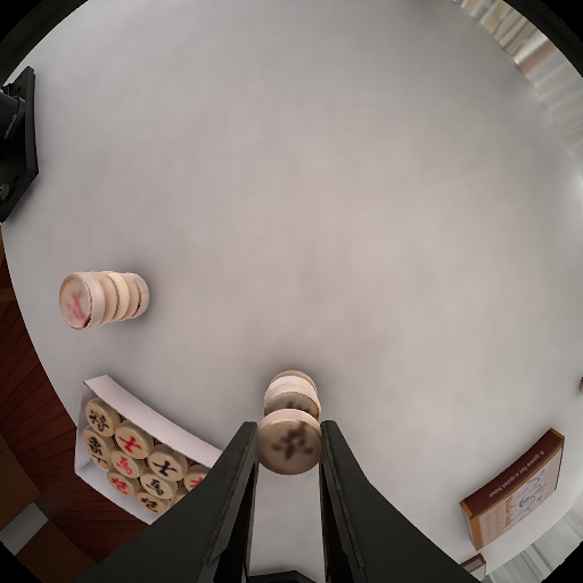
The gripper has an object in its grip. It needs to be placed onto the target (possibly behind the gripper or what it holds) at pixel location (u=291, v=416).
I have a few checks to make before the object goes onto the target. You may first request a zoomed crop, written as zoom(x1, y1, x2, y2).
zoom(250, 360, 390, 500)
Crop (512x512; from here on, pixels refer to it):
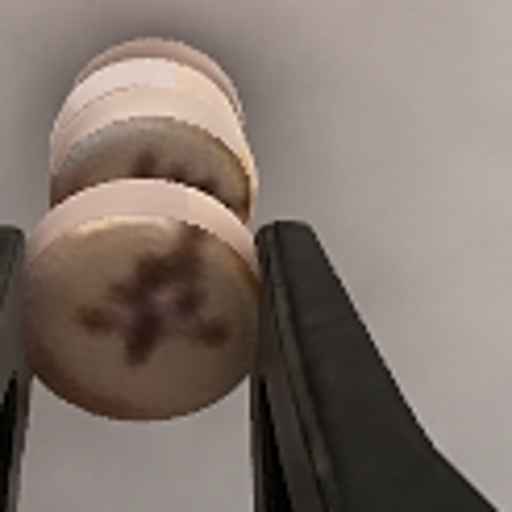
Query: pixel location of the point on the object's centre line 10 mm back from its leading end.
(139, 327)
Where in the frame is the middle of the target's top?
(151, 205)
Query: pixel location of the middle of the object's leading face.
(141, 282)
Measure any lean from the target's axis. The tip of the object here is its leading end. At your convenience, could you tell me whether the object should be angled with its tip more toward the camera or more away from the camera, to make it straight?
Toward
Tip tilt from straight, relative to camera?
8° away from the camera.
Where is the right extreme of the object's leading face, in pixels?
(263, 284)
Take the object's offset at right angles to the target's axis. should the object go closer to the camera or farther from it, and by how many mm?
farther from the camera, 1.5 mm
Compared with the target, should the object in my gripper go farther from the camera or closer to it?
It should go farther from the camera.
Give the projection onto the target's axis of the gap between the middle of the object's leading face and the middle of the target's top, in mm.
18.9 mm
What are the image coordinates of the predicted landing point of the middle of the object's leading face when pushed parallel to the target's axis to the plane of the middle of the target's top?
(146, 195)
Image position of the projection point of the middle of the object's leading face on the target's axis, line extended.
(147, 293)
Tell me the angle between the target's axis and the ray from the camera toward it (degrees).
32 degrees
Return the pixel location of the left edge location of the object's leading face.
(20, 274)
